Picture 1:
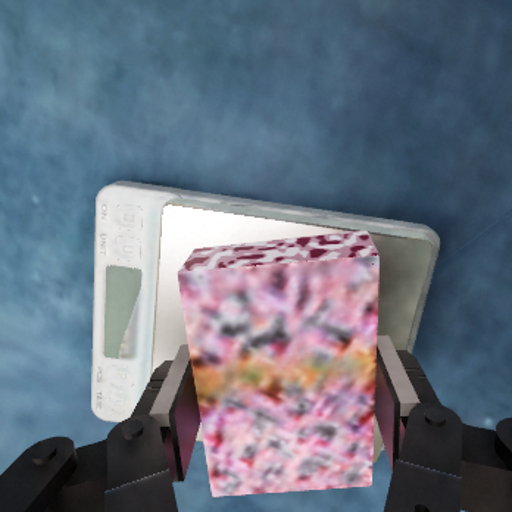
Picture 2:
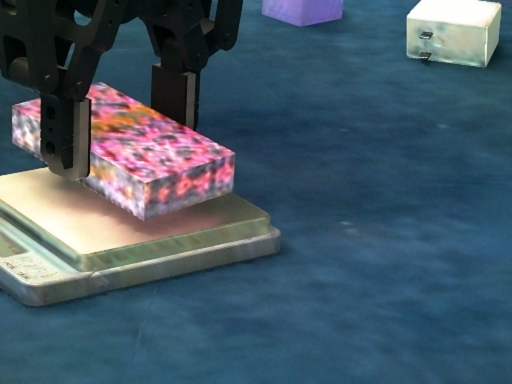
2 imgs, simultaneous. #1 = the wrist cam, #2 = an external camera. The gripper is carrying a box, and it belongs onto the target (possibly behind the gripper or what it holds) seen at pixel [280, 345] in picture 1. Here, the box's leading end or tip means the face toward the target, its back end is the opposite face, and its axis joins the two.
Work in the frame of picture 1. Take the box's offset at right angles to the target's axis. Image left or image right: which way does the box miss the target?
Image right

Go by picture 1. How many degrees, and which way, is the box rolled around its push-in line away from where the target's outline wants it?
12° counterclockwise.

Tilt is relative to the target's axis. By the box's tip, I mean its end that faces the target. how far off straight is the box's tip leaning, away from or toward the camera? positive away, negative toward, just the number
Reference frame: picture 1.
-6°

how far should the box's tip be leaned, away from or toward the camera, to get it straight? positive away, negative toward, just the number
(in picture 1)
+6°

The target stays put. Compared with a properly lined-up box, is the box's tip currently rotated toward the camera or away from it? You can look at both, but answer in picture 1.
The tip is rotated 6° toward the camera.

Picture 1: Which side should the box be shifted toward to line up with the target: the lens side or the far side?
the far side

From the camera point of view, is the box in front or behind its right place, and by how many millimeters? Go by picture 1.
In front, 4.1 mm

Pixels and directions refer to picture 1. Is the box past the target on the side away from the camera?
No
